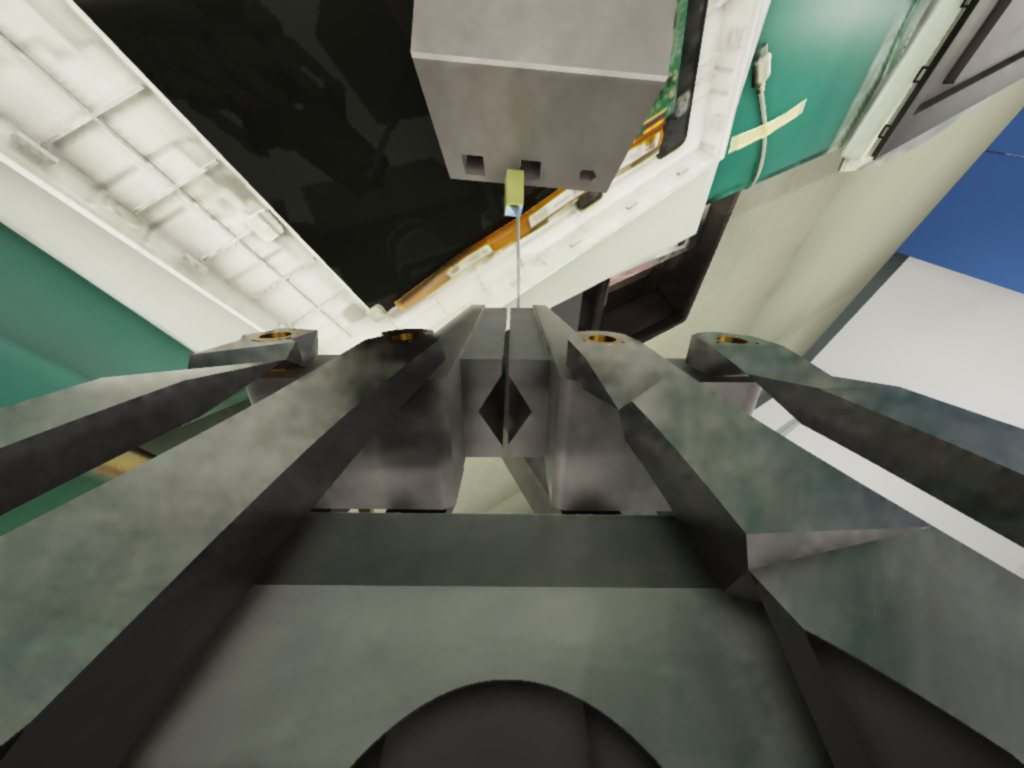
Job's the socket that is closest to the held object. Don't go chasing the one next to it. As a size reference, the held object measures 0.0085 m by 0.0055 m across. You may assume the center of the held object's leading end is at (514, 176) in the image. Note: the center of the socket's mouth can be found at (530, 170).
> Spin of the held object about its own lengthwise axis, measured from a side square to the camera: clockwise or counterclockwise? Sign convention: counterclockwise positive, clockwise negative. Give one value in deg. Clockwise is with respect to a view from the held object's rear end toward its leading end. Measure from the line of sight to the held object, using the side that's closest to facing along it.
-6
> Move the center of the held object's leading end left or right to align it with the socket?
Right
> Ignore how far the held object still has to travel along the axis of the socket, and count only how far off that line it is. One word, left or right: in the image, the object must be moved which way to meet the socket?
right
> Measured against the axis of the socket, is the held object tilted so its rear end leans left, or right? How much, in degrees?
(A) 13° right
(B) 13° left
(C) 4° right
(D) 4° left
C
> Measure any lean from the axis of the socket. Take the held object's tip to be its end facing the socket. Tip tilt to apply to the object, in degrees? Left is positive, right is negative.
-4°
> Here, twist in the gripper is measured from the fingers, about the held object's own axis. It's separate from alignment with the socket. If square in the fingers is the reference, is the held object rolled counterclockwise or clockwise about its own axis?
Clockwise
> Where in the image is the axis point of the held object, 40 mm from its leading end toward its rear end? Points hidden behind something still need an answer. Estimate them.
(512, 298)
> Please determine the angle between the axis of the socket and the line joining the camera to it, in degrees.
58°
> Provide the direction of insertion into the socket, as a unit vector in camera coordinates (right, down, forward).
[0.09, -1.00, -0.04]
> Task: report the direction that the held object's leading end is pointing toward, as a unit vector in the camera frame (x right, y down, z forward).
[0.01, -1.00, -0.05]
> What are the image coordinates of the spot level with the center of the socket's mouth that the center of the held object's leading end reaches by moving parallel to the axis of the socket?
(514, 169)
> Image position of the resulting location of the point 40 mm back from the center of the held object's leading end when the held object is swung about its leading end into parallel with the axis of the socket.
(503, 297)
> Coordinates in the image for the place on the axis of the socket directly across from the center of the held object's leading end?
(529, 177)
